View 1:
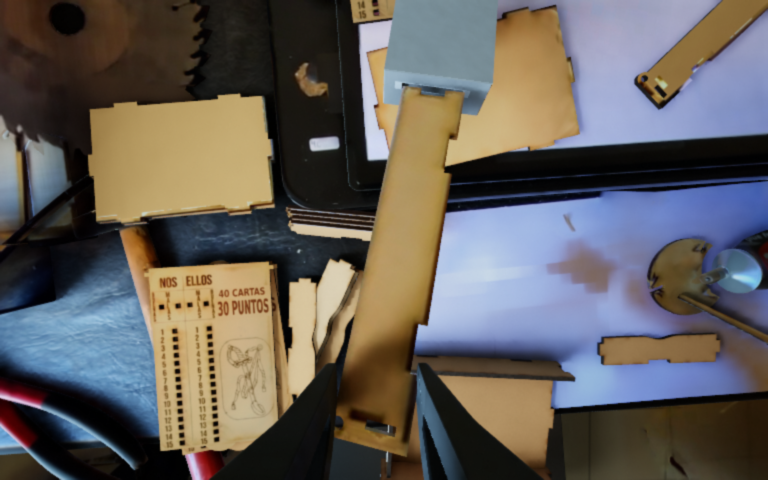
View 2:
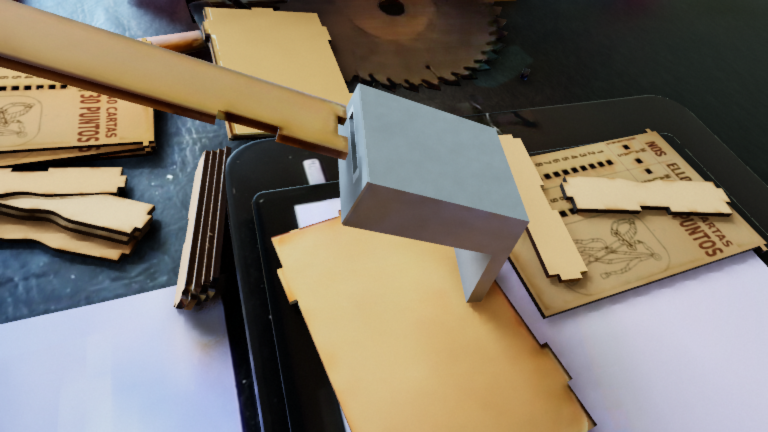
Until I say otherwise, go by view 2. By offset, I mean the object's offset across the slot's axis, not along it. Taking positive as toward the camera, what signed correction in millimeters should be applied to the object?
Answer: -2 mm

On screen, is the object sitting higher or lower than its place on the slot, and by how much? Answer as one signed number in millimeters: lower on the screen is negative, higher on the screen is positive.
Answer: +2 mm

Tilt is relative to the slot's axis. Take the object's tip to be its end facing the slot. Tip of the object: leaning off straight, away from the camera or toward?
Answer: Toward

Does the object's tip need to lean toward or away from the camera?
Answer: It needs to lean away from the camera.
